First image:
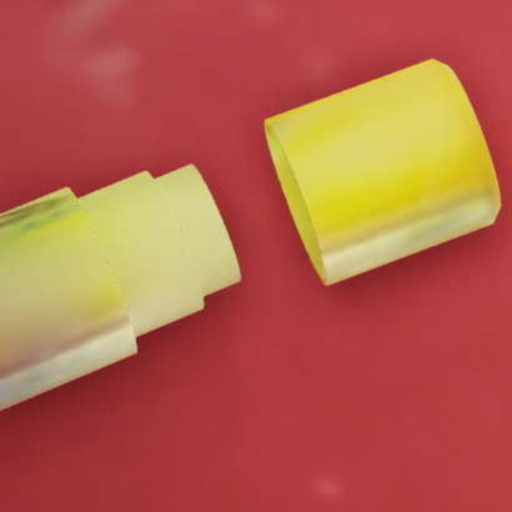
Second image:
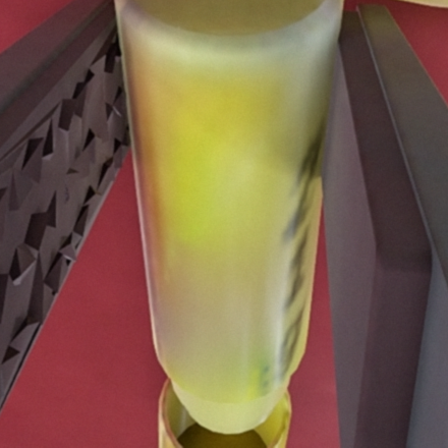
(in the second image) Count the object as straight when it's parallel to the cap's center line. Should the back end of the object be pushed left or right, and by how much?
Right, 3°
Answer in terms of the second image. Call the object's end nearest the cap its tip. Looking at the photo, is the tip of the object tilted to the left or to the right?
To the right.
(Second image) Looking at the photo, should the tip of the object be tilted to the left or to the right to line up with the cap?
To the left.
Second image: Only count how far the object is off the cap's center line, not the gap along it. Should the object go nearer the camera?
No
